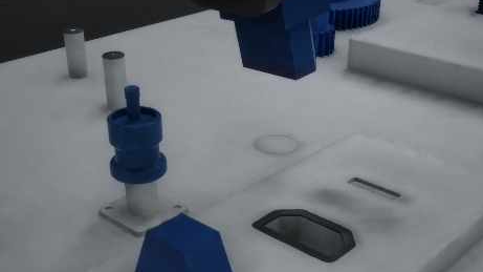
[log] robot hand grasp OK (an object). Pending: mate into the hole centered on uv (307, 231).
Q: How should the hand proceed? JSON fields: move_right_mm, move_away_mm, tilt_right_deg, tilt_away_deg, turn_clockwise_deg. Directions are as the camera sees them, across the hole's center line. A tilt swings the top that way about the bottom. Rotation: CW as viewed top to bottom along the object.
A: {"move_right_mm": 7.1, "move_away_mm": -7.9, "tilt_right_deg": 11, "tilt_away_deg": 0, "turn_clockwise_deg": 0}
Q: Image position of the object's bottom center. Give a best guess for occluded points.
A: (282, 67)
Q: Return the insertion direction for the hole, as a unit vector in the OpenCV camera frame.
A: [0.00, 0.86, 0.51]
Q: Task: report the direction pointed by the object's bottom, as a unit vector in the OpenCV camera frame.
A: [0.20, 0.85, 0.49]
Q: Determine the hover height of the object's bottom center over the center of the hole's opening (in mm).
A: 35 mm
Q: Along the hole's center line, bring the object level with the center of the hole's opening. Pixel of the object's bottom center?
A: (277, 212)
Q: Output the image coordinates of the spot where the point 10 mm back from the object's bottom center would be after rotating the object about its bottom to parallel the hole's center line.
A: (284, 19)
